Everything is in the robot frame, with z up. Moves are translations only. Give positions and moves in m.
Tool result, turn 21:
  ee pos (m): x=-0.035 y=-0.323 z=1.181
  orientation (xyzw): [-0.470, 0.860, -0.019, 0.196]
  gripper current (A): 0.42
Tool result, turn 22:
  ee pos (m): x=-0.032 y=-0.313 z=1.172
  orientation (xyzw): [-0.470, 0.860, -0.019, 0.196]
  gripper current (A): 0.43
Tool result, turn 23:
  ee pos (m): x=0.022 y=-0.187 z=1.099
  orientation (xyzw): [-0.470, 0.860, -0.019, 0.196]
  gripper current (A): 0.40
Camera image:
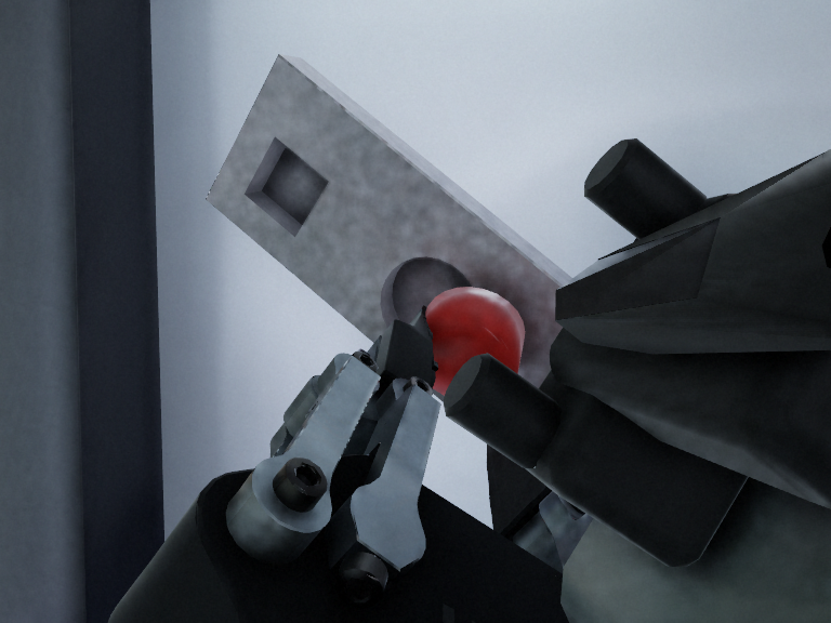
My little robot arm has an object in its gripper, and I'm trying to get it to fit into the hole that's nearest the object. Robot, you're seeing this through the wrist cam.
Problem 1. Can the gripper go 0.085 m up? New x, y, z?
x=0.022 y=-0.187 z=1.184
